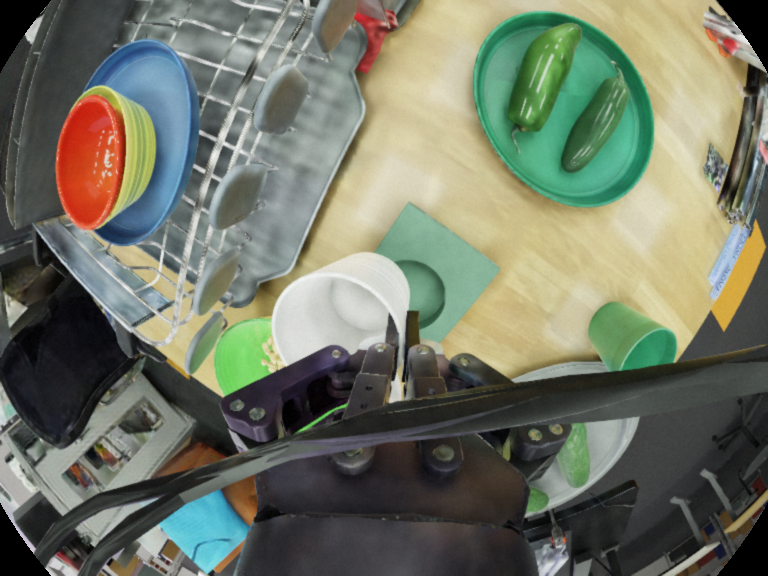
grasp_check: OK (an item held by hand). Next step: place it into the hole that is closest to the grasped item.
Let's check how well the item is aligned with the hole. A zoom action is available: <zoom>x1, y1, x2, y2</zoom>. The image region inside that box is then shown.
<zoom>270, 190, 510, 430</zoom>
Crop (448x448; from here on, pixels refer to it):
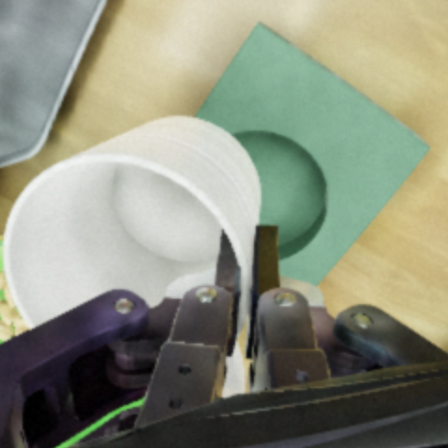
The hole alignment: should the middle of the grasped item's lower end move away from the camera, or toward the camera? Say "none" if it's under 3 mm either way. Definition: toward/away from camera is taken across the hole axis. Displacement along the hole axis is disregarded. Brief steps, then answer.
Leading end at (183, 192), hole at (256, 199)
Gap along the axis ≈ 35.9 mm
Pushed straight in, it lands at (196, 165)
Its miss has a component of 13.9 px toward the camera
Scale that way ≈ 1.99 px/mm
Offset = 13.9 / 1.99 = 7.0 mm
Answer: away
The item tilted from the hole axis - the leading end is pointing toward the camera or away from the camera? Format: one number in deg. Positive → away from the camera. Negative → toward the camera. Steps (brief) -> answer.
Leading end at (183, 192)
50 mm back along its center line: (150, 238)
If it were straight, that would be at (155, 245)
The difference has a component of 5.5 px toward the camera
At about 2.66 px/mm, that's 5.5 / 2.66 = 2.1 mm
Its tail end leans asin(2.1 / 50) = 2° that way, so its leading end points away from the camera
Answer: +2
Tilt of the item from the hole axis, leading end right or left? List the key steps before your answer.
Leading end at (183, 192)
50 mm back along its center line: (150, 238)
If it were straight, that would be at (155, 245)
The difference has a component of 6.9 px left
At about 3.02 px/mm, that's 6.9 / 3.02 = 2.3 mm
Its tail end leans asin(2.3 / 50) = 3° that way, so its leading end points right
Answer: right
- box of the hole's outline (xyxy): [186, 131, 327, 262]
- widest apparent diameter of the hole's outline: 142 px
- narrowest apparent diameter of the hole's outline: 131 px
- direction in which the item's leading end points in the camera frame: [0.16, -0.28, 0.94]
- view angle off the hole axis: 22°
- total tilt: 4°
